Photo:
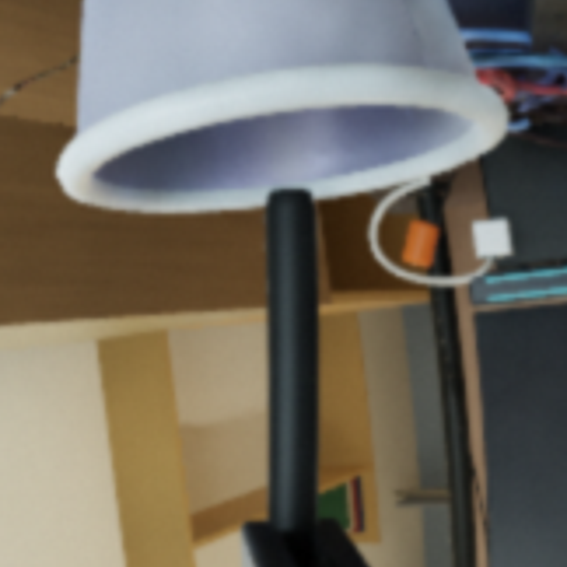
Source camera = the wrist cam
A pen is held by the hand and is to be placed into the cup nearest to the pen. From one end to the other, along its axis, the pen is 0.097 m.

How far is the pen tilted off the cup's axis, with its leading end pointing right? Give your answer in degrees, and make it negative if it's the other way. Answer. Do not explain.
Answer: 6
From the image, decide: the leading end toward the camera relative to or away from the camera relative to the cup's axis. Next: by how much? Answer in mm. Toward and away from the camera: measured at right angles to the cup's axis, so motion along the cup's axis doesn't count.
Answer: Unclear from this view: somewhere between 4.0 mm away and 18.0 mm away. I'd look again from closer, or from another side.
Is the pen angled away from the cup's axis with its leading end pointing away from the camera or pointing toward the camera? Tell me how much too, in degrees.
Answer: 2 degrees toward
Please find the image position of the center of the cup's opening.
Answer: (286, 168)
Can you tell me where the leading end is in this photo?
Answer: (289, 191)
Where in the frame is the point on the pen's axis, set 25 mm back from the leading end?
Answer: (292, 312)
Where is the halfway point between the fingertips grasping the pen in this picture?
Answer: (287, 560)
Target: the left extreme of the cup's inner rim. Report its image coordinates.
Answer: (91, 198)
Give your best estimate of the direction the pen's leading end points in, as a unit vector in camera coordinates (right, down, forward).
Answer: [-0.02, -1.00, -0.08]
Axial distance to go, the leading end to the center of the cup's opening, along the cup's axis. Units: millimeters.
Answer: 3.2 mm
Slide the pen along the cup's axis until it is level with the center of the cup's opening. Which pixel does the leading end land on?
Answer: (287, 176)
